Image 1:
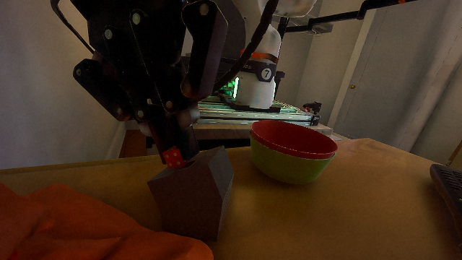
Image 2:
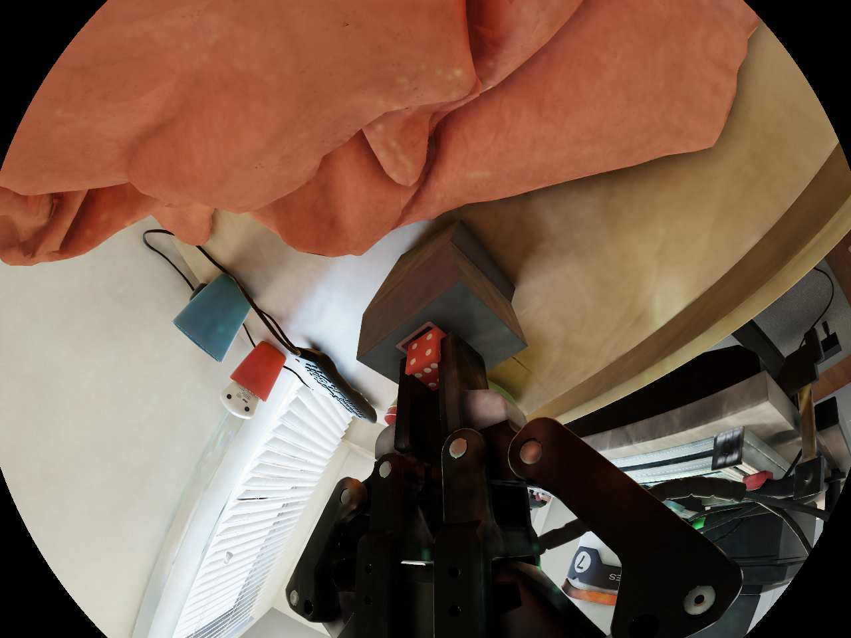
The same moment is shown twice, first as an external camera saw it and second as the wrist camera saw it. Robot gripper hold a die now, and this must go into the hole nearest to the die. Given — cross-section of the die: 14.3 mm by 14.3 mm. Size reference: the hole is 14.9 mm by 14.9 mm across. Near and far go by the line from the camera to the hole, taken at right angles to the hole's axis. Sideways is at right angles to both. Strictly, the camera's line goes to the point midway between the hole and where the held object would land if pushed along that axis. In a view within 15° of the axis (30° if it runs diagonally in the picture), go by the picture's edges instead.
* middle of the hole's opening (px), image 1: x=185, y=165
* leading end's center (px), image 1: x=180, y=163
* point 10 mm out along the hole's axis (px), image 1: x=180, y=154
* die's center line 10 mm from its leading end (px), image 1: x=176, y=152
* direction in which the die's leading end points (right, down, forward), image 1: [0.28, 0.94, 0.21]
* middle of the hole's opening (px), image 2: x=428, y=345
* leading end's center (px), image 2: x=434, y=345
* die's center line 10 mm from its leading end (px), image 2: x=433, y=365
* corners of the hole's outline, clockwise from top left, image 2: x=400, y=346, x=429, y=325, x=455, y=345, x=427, y=363
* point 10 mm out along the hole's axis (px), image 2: x=429, y=365
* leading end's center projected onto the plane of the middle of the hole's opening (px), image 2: x=434, y=340
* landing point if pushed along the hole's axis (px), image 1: x=181, y=166
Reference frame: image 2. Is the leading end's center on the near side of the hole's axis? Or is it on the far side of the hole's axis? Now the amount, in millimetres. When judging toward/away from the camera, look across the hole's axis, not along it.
near side, 2.6 mm
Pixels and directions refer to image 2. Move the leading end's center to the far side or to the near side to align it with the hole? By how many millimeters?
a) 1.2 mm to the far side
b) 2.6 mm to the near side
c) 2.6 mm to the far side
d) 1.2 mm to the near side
c
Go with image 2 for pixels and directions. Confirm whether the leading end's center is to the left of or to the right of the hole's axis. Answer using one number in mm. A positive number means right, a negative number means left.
2.5
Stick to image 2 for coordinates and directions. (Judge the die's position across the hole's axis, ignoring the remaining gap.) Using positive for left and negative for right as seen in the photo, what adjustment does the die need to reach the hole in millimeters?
+2.5 mm
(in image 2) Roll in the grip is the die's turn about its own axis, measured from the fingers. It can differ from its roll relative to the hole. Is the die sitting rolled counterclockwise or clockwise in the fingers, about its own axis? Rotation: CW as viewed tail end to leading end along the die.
counterclockwise
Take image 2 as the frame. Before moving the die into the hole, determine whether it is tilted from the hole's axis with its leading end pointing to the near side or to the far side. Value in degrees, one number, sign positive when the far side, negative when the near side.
0
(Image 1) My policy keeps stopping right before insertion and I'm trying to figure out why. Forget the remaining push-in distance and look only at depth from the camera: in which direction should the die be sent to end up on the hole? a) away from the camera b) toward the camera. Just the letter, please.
b
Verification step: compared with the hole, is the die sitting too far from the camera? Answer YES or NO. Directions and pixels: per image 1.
YES
